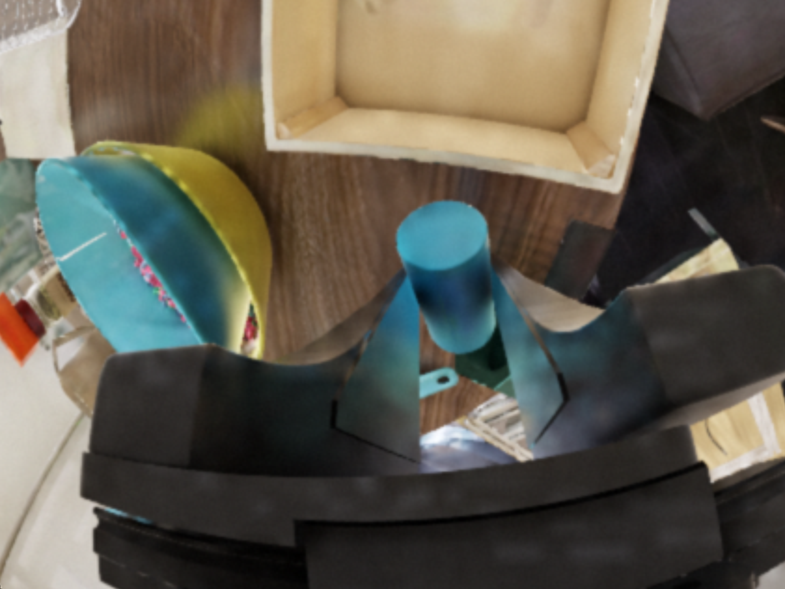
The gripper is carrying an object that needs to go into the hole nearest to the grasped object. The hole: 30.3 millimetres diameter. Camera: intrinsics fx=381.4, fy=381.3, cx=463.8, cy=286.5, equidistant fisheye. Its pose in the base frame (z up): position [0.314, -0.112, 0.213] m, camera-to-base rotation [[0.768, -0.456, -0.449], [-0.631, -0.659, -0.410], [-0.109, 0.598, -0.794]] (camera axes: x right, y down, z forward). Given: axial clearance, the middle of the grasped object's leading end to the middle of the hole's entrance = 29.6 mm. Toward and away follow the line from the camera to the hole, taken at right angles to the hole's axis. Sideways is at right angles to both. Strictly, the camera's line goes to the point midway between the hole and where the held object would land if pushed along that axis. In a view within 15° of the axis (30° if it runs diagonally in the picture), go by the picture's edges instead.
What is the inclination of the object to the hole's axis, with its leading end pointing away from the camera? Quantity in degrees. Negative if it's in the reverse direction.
14.4
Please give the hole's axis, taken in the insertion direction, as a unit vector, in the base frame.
[-0.15, -0.90, -0.42]
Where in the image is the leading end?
(461, 323)
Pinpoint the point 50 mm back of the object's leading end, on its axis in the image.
(445, 251)
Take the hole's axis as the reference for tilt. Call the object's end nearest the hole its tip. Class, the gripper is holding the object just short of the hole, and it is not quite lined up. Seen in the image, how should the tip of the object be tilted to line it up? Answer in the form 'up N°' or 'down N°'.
up 19.6°
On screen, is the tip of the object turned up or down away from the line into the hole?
down
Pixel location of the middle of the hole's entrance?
(491, 341)
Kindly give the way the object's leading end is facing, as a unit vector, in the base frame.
[-0.54, -0.77, -0.33]
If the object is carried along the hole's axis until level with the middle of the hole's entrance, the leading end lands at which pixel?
(491, 343)
